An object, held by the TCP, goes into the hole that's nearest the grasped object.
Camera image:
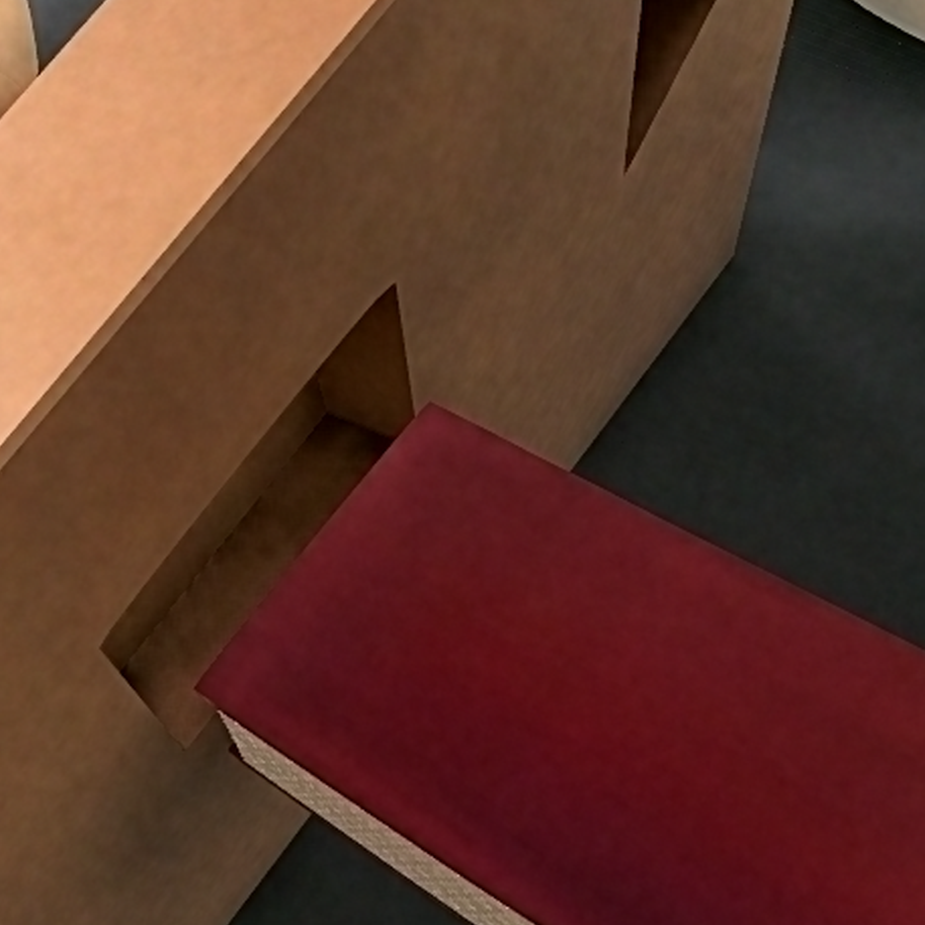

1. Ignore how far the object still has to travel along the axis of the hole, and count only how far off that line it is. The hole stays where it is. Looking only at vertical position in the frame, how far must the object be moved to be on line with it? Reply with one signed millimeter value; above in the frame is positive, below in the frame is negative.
+2 mm

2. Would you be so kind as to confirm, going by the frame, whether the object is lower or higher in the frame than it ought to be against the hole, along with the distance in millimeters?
Lower, 2 mm

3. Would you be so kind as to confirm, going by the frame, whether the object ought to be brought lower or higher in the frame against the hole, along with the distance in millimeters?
Higher, 2 mm

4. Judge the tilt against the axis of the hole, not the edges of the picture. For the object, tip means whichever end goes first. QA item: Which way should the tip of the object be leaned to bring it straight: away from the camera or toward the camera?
The tip should be leaned 4° away from the camera.

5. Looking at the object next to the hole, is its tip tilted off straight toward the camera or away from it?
Its tip is tilted off toward the camera.

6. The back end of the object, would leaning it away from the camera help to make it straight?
No

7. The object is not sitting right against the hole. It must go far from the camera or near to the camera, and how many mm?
Near to the camera, by 8 mm.

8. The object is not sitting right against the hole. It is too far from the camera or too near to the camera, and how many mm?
Too far from the camera, by 8 mm.

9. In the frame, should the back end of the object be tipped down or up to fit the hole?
up

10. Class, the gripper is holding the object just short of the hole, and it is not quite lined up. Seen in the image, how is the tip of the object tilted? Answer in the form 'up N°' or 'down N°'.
up 2°

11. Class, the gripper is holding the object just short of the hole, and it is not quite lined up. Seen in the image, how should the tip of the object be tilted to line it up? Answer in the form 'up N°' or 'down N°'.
down 2°
